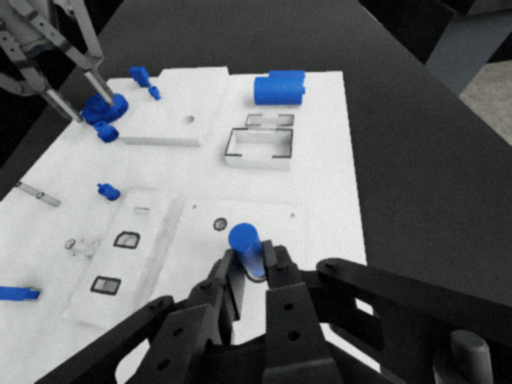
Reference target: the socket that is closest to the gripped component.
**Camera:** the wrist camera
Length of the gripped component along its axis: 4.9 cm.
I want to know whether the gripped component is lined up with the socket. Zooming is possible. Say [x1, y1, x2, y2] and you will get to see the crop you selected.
[210, 210, 310, 310]
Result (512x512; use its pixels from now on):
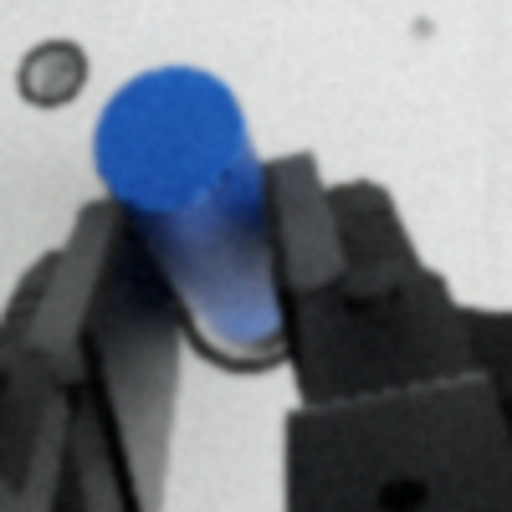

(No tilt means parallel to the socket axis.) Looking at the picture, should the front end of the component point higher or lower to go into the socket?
higher

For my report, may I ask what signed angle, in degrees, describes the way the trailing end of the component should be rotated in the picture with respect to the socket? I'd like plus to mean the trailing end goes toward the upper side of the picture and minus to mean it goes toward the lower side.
-6.3°

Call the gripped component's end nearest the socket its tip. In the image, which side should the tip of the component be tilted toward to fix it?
Left

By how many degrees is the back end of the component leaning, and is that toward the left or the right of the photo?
3.4°, toward the left.
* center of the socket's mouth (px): [248, 295]
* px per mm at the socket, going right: 6.7
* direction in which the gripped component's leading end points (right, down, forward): [0.17, 0.60, 0.78]
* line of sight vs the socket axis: 11.9°

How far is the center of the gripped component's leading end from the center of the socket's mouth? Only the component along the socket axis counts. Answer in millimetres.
Can't tell exactly from nearly end-on: about 0 to 16 mm. A look from the side would settle it.
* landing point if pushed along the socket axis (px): [250, 296]
